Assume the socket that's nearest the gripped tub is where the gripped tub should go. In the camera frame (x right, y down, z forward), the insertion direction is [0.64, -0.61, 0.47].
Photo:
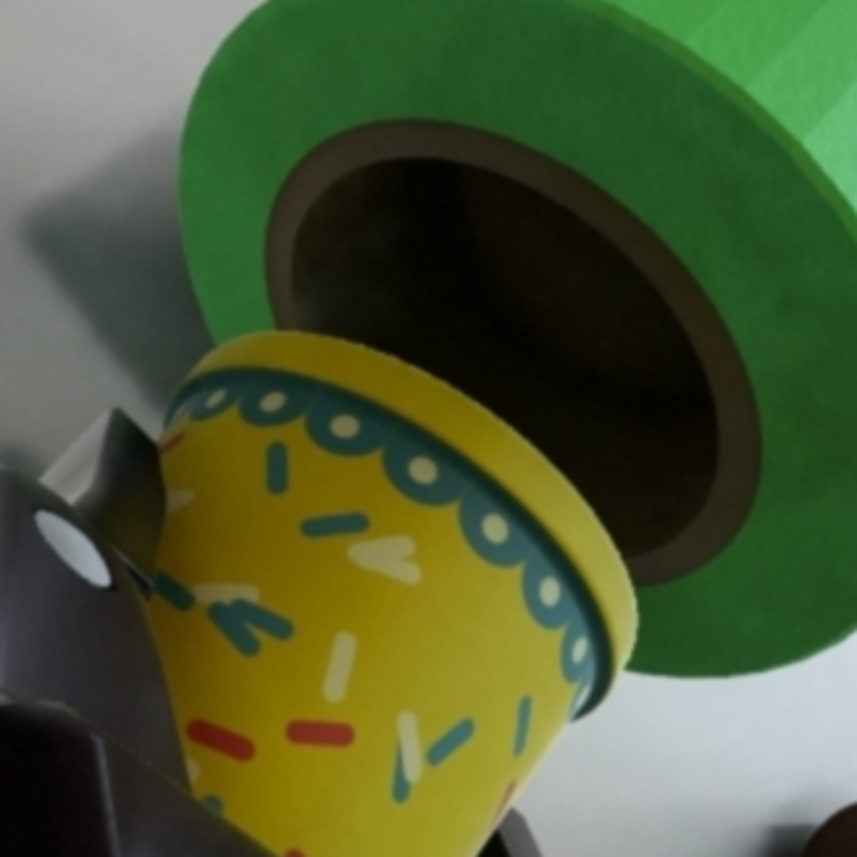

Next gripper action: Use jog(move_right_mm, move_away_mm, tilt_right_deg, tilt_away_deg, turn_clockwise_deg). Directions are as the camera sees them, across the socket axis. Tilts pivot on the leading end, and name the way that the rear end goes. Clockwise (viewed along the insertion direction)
jog(-3.6, -1.7, -6, -1, 0)
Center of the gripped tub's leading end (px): (395, 523)
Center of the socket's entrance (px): (481, 376)
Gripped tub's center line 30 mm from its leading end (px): (207, 783)
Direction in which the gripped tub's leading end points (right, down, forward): [0.57, -0.68, 0.46]
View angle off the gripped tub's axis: 61°
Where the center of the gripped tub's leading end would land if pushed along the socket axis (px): (500, 408)
